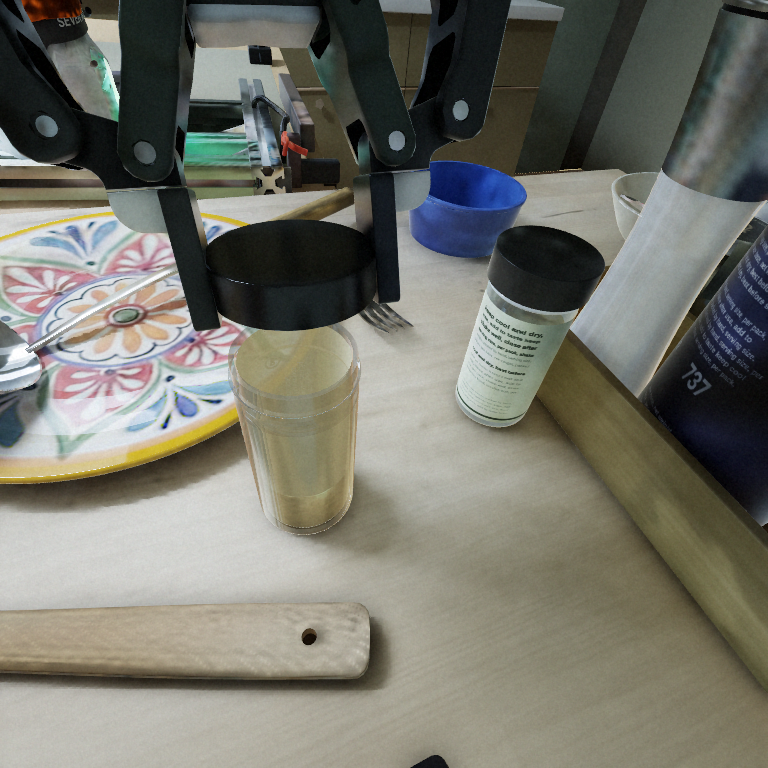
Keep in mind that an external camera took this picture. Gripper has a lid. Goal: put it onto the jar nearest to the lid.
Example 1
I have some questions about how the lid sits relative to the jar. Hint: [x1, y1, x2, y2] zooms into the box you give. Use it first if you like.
[160, 160, 460, 460]
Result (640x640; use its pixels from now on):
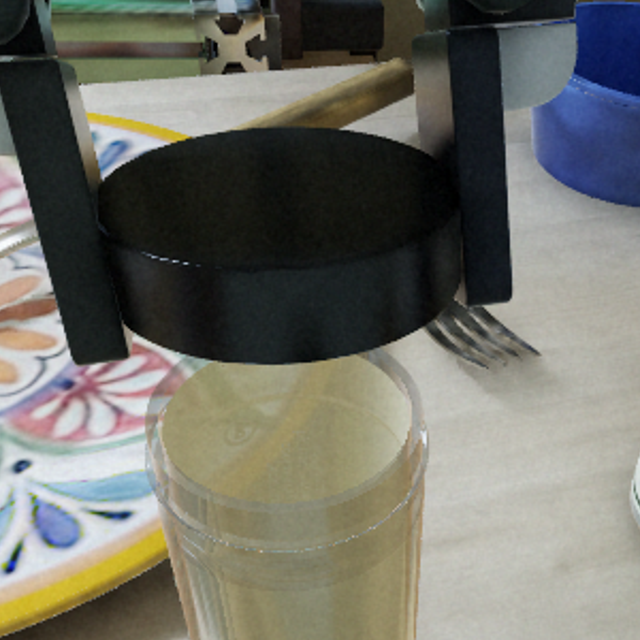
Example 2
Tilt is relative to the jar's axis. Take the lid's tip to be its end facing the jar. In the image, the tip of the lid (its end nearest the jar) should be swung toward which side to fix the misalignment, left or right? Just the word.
left
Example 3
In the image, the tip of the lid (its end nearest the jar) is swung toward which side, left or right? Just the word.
right
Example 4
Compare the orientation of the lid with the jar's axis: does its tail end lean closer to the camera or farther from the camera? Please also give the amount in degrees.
farther, 8°
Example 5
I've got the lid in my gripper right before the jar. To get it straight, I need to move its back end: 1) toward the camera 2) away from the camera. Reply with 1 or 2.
1
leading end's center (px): (288,273)
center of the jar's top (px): (287,410)
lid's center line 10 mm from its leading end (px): (281,208)
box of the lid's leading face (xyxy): [107, 203, 461, 366]
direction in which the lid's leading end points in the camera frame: [-0.03, 0.77, 0.63]
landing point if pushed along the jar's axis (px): (299,406)
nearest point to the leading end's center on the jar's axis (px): (275,276)
